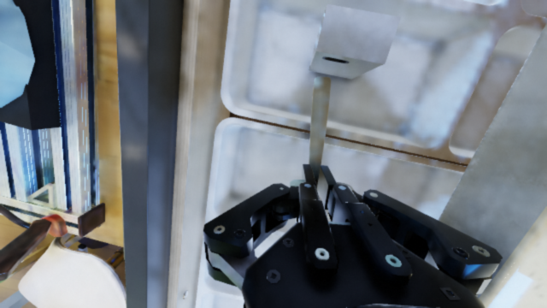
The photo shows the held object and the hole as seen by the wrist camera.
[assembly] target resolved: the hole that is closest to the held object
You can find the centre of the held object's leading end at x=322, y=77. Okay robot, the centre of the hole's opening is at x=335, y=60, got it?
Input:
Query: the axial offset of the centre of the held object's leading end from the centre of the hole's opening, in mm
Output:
12.8 mm
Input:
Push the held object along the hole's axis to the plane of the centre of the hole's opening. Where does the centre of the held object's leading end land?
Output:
x=327, y=60
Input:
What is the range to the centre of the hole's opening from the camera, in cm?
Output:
16.9 cm
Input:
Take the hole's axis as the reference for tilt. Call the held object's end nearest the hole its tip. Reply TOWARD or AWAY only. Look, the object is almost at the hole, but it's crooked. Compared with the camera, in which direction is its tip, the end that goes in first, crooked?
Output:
AWAY
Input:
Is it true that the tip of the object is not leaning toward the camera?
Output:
Yes
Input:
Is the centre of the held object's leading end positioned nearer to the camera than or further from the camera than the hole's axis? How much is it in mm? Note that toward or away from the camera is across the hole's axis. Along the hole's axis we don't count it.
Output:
Can't tell exactly from this view: probably between 2.0 mm nearer and 11.0 mm further. I'd look again from closer, or from another side.
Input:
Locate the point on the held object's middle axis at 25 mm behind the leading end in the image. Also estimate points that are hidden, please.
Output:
x=320, y=107
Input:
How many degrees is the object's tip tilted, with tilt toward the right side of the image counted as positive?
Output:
-10°
